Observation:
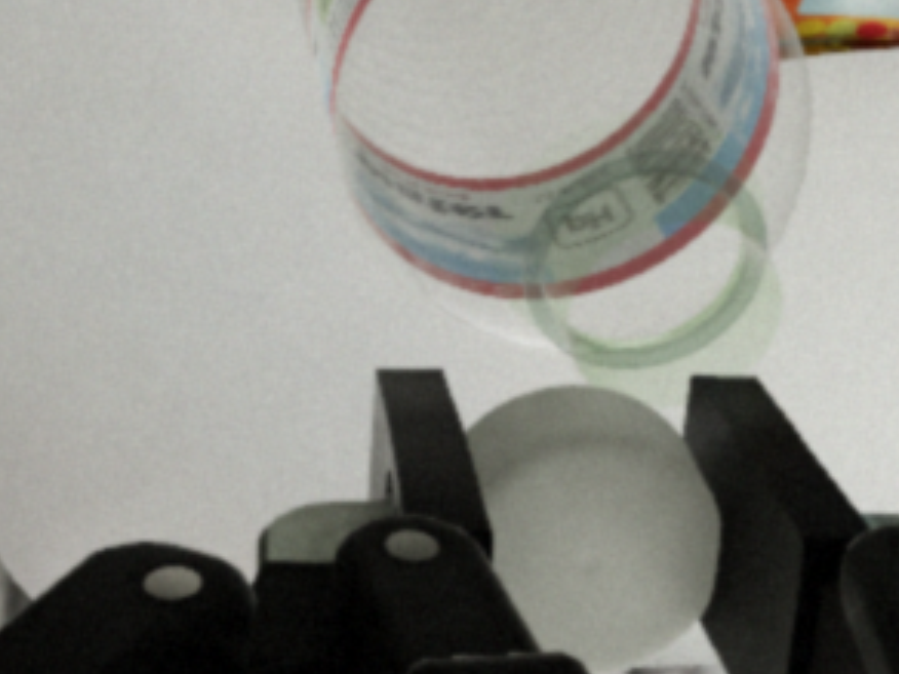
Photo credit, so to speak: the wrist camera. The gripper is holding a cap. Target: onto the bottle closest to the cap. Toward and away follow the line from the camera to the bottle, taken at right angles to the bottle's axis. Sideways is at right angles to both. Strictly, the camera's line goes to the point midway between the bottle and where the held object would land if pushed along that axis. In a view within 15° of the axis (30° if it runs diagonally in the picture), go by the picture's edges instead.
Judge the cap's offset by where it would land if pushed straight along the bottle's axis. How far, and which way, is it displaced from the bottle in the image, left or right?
18.4 mm left
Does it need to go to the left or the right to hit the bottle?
right
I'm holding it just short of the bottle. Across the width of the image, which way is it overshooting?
To the left.
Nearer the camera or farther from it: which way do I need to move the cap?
Nearer the camera.
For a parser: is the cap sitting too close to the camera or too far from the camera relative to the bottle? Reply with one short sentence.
It is too far from the camera.
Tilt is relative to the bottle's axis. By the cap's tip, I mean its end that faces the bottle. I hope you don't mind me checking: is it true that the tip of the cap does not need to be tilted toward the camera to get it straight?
No
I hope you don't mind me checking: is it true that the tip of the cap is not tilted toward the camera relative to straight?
Yes
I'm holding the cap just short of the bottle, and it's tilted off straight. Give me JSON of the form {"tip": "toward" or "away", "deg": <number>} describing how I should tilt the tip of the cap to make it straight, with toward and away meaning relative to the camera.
{"tip": "toward", "deg": 11}
